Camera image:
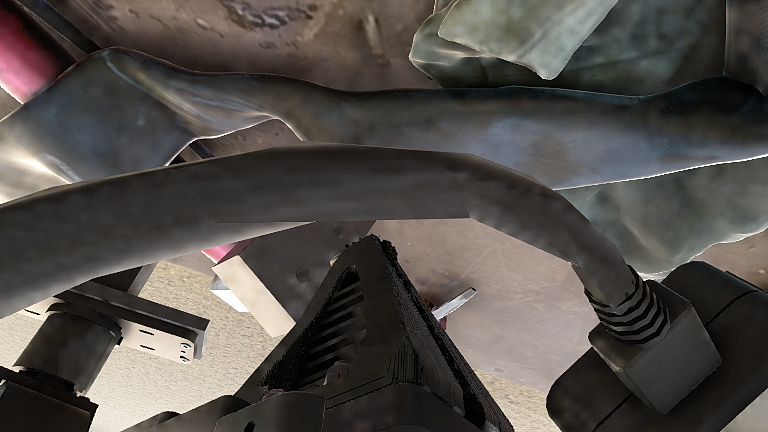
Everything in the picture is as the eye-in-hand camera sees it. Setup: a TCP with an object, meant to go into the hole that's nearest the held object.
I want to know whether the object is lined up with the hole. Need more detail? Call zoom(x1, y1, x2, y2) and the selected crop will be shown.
zoom(270, 220, 370, 320)
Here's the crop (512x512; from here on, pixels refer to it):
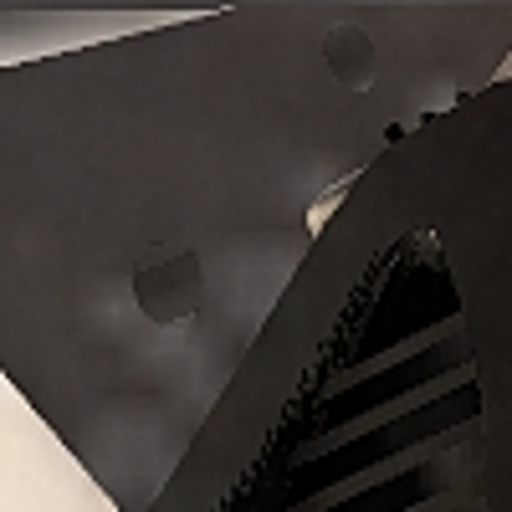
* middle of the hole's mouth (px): (170, 281)
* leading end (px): (324, 219)
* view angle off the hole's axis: 43°
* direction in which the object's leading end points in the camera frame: [-0.73, 0.32, 0.60]
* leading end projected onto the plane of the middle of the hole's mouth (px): (152, 288)
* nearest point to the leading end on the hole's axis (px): (341, 213)
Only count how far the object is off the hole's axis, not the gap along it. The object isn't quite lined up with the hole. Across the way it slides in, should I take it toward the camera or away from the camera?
away
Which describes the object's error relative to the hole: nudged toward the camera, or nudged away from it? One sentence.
It's nudged toward the camera.
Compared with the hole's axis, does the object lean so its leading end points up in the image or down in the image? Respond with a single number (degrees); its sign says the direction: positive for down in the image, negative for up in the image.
0
